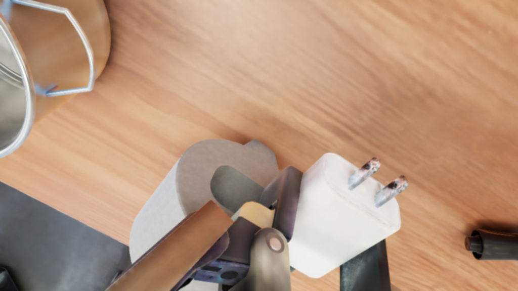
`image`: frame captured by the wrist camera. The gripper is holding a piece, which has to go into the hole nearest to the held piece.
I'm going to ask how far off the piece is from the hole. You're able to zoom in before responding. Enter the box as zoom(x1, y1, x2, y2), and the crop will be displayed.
zoom(150, 1, 440, 291)
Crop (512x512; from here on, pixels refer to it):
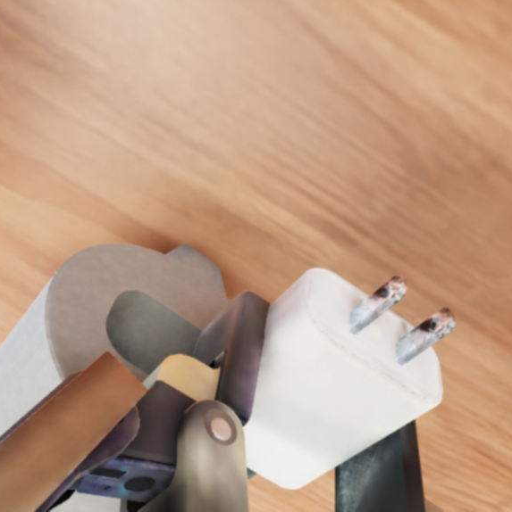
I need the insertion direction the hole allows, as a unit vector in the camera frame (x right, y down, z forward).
[-0.58, 0.63, 0.53]
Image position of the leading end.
[250, 428]
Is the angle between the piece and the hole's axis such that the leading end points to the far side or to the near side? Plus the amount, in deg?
6° to the far side
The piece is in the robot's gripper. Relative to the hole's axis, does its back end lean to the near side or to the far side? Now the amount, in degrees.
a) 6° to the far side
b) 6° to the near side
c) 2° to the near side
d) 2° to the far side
b
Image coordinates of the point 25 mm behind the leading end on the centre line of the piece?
[310, 382]
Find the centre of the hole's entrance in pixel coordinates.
[175, 350]
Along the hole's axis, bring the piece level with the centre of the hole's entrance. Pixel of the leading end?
[244, 432]
